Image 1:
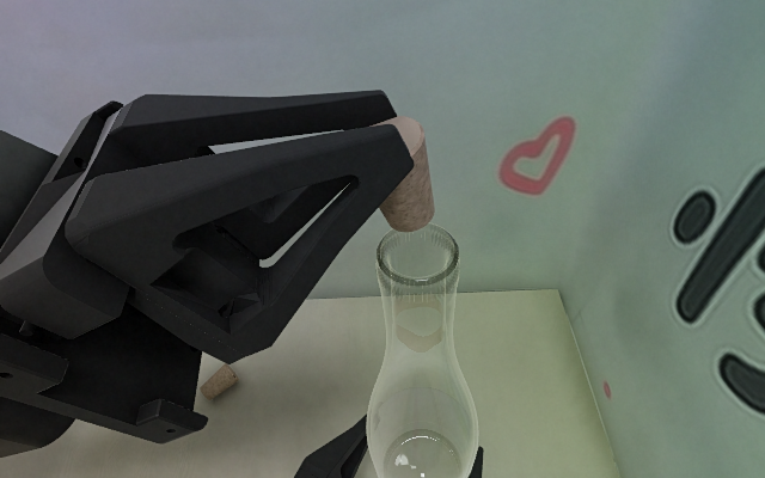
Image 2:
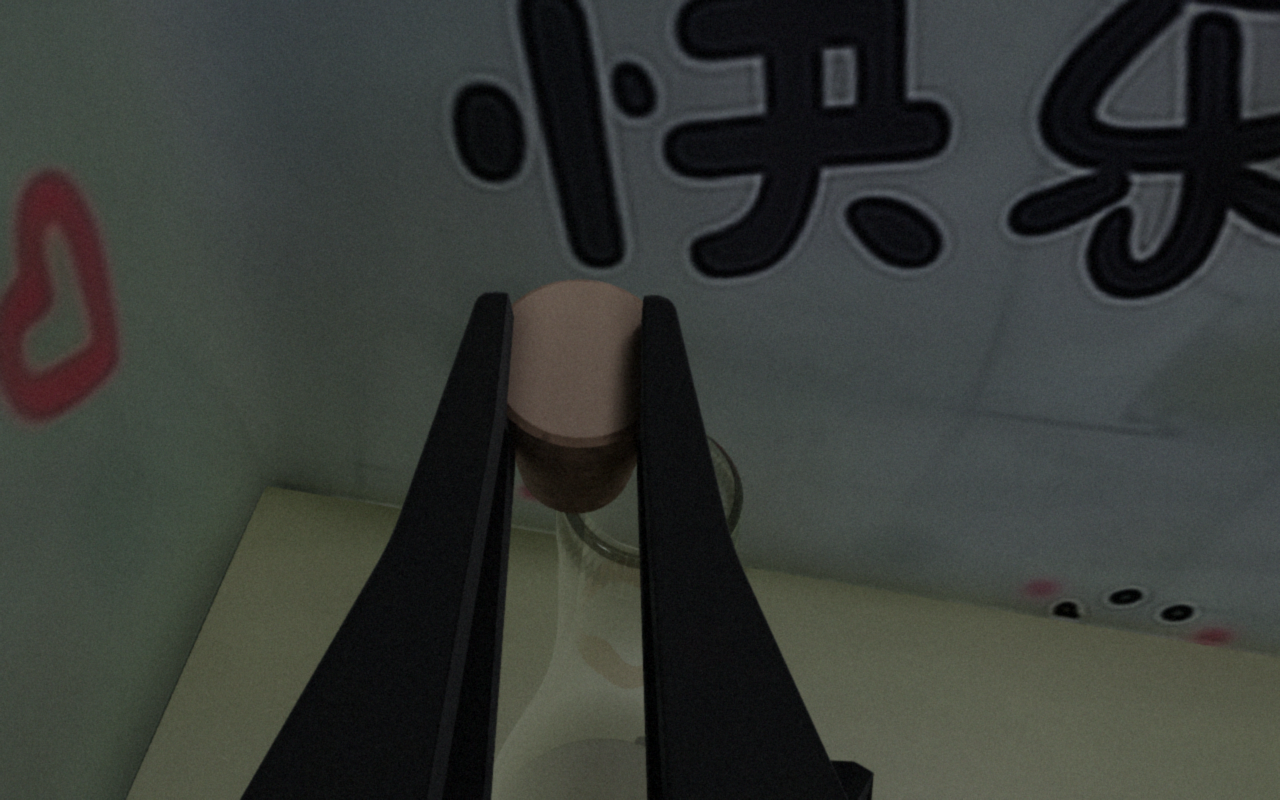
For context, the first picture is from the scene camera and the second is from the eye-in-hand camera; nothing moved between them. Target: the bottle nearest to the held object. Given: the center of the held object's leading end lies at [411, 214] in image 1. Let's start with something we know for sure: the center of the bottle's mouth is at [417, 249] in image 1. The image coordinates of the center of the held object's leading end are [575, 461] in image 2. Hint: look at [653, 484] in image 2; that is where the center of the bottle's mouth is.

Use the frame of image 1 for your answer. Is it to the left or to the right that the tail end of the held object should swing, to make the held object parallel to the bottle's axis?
right
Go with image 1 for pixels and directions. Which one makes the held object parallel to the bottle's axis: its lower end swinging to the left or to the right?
left
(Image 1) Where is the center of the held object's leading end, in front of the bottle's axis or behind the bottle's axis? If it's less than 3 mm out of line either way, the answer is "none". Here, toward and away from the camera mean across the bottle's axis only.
behind
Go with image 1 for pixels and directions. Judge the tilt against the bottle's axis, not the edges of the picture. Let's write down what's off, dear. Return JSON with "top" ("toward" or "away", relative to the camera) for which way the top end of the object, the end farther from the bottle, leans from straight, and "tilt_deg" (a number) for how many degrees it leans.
{"top": "toward", "tilt_deg": 3}
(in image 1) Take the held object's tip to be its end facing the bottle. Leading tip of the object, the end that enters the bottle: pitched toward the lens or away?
Away
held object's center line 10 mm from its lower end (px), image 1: [404, 194]
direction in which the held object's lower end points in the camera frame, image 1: [0.28, 0.60, 0.75]
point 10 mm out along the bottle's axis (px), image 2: [657, 447]
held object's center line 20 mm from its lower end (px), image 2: [578, 404]
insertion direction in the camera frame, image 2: [-0.06, 0.60, 0.80]
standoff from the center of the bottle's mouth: 5 mm
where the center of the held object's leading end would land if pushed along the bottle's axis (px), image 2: [575, 479]
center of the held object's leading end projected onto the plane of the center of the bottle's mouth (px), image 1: [411, 224]
